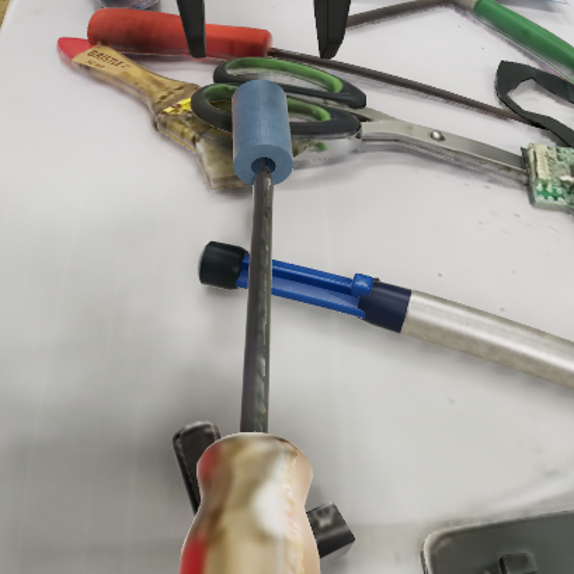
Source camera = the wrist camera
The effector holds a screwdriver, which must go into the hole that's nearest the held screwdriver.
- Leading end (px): [264, 169]
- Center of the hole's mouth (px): [263, 166]
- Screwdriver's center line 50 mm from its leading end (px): [260, 251]
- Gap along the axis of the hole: 0.2 cm
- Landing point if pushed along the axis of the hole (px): [264, 165]
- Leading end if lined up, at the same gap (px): [263, 170]

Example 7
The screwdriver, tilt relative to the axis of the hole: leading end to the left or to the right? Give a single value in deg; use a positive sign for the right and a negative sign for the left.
+3

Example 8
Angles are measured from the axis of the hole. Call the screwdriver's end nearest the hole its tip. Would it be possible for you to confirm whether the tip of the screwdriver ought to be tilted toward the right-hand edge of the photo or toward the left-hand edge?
It ought to be tilted toward the left-hand edge.

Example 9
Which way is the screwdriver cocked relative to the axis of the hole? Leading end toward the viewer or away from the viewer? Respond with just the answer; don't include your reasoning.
Away

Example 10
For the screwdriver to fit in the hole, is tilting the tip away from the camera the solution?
No

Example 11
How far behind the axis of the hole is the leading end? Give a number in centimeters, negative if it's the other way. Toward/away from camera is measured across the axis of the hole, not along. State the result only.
0.0
